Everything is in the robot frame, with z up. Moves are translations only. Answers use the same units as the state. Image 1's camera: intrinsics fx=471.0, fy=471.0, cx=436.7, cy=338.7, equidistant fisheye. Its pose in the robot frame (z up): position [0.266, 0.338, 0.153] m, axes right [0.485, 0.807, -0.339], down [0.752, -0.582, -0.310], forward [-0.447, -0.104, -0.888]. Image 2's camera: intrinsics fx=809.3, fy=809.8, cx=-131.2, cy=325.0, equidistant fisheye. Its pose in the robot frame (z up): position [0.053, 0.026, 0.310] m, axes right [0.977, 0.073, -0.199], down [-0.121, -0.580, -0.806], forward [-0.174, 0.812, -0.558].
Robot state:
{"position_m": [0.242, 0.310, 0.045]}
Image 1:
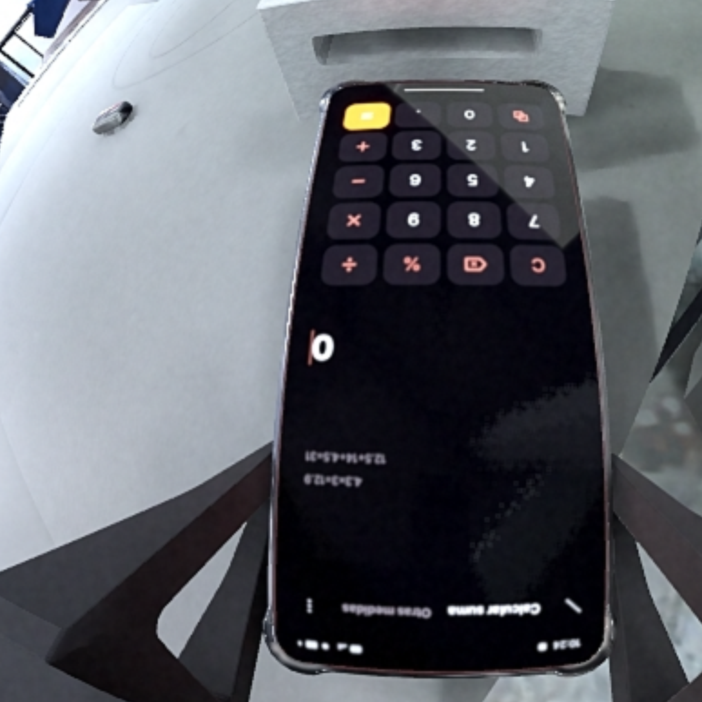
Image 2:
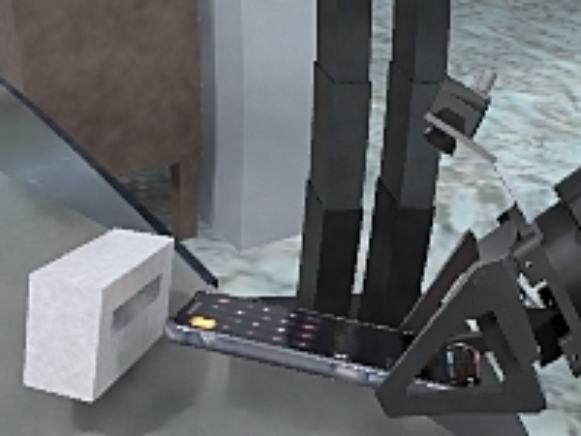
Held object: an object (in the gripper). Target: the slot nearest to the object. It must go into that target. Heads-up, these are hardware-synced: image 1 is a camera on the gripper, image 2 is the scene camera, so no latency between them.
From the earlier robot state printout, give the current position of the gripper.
[0.242, 0.310, 0.045]
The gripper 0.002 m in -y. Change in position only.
[0.000, -0.002, 0.000]
